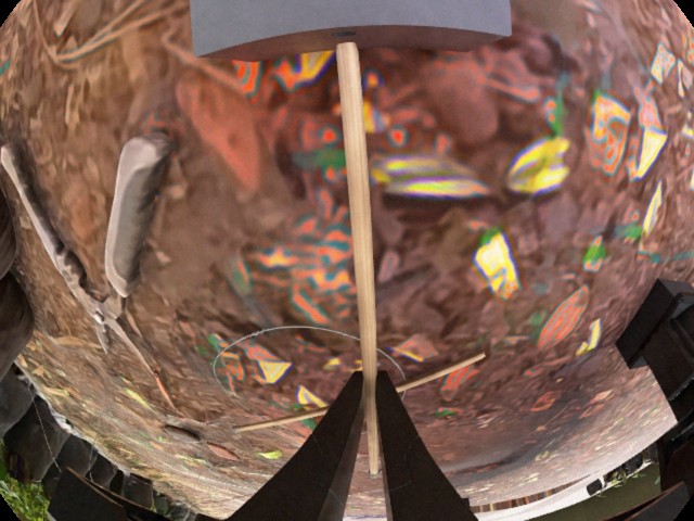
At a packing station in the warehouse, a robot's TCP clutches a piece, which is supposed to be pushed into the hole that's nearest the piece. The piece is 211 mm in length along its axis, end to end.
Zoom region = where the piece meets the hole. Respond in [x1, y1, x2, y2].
[280, 10, 400, 130]
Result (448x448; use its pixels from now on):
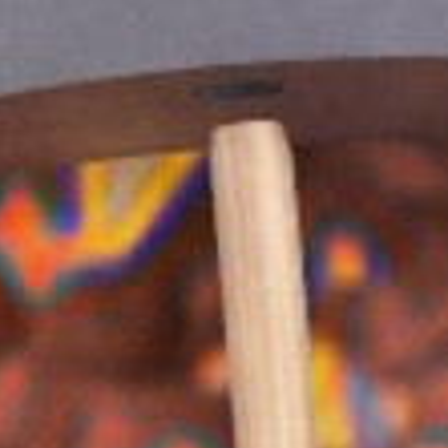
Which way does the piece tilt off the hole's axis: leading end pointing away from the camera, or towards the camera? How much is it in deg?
Away, 7°
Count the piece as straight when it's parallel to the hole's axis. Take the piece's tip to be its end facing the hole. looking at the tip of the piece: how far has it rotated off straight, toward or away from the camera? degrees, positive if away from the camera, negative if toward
+7°
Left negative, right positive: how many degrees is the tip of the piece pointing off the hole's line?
-2°
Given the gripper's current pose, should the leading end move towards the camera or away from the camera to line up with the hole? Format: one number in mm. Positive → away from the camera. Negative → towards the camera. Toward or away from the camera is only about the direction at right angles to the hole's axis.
1.5
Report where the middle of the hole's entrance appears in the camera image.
(237,91)
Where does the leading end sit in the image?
(248,129)
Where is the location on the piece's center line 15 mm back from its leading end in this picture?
(268,344)
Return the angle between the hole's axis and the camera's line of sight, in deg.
78°
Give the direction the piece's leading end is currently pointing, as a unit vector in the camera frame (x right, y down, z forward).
[-0.08, -0.89, -0.44]
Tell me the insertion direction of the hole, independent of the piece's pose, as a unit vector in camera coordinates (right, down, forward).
[-0.06, -0.83, -0.55]
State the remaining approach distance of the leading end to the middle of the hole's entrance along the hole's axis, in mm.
3.1 mm
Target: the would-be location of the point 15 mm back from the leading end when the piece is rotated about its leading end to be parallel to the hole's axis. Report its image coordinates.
(261,345)
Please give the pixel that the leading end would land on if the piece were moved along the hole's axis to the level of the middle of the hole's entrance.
(246,86)
